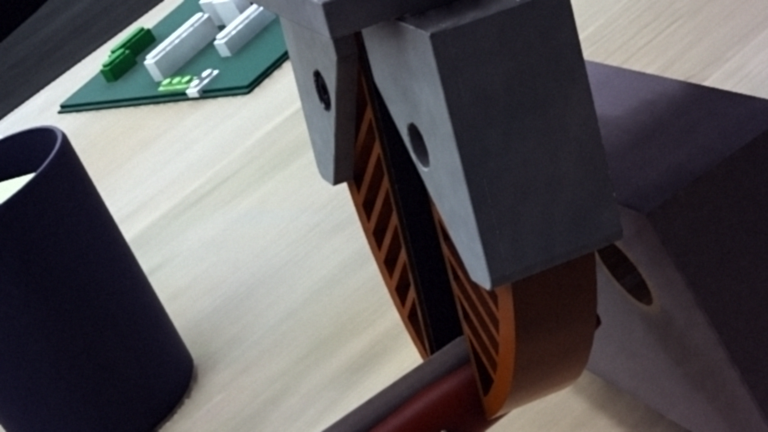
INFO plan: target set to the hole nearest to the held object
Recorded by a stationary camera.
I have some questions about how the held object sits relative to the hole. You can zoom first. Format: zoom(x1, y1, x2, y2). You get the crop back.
zoom(400, 82, 750, 432)
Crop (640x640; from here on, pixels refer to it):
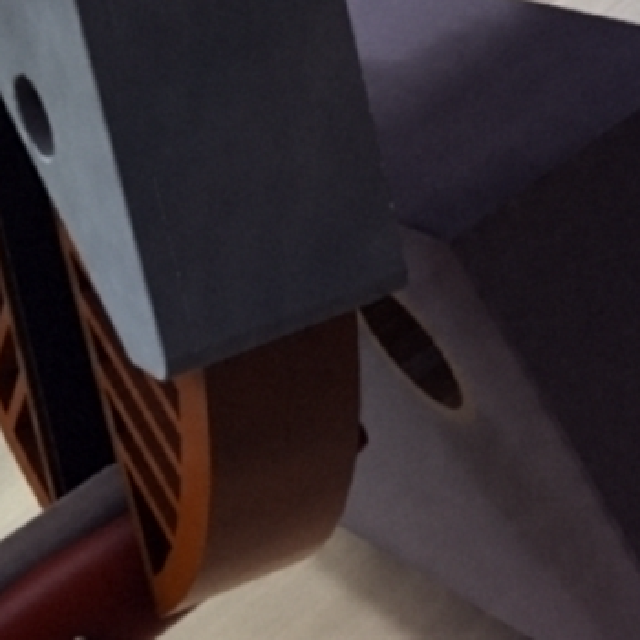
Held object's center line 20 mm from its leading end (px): (212, 499)
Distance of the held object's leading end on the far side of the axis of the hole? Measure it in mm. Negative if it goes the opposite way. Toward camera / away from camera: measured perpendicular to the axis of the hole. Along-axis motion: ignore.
-6.6
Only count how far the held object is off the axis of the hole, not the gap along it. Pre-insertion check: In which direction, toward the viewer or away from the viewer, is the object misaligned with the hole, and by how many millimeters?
Toward the viewer, 6.6 mm
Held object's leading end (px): (349, 407)
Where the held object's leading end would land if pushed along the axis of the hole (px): (428, 351)
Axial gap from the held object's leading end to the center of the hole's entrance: 11.9 mm
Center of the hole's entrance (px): (406, 342)
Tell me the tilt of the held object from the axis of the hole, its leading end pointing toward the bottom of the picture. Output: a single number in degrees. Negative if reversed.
1
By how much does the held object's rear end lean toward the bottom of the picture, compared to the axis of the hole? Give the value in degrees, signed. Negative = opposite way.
-1
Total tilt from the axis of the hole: 1 degree
